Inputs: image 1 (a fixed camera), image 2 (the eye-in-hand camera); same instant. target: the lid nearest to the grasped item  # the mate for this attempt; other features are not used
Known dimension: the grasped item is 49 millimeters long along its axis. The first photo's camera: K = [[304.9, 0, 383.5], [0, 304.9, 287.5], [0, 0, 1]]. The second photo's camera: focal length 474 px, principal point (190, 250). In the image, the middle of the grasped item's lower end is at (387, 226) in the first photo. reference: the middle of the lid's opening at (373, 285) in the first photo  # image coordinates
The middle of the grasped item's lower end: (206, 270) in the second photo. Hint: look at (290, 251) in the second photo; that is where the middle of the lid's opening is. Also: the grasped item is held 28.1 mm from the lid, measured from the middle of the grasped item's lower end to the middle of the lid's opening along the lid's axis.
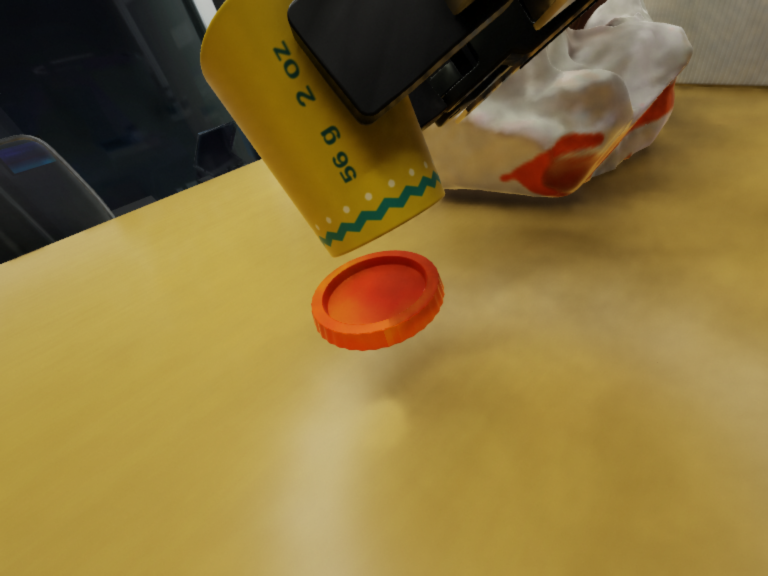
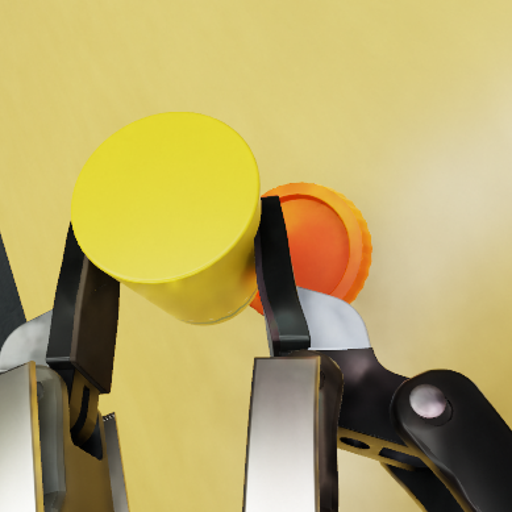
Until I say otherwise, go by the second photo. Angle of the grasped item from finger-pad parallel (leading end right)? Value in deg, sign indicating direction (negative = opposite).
+3
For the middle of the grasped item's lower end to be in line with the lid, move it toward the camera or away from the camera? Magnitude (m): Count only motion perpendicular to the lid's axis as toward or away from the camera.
toward, 0.0114 m
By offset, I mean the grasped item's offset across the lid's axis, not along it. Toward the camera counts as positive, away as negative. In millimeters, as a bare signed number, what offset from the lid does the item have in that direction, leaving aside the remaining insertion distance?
-11.4
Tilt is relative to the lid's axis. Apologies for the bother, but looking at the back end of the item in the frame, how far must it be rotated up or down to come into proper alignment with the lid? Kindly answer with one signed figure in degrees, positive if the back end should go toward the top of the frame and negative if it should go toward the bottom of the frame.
-19°
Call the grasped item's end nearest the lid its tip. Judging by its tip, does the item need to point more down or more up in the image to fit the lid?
up
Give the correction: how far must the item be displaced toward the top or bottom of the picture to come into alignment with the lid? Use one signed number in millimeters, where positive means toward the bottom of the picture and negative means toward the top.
-13.8 mm
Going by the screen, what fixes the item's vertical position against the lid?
Bring it higher
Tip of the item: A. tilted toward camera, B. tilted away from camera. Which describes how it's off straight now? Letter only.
B
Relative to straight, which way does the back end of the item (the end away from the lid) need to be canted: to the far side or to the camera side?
Far side
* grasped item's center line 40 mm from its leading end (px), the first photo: (308, 78)
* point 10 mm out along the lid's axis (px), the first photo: (366, 263)
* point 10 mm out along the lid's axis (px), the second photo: (277, 246)
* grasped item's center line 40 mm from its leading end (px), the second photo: (171, 209)
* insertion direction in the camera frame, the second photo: [0.58, 0.16, 0.80]
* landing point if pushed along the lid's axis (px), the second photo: (250, 280)
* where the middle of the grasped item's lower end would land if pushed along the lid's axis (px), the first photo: (407, 303)
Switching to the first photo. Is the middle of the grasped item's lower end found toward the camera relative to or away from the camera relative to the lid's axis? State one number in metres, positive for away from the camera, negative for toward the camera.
-0.0152
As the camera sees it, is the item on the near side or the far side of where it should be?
the near side
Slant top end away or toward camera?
toward
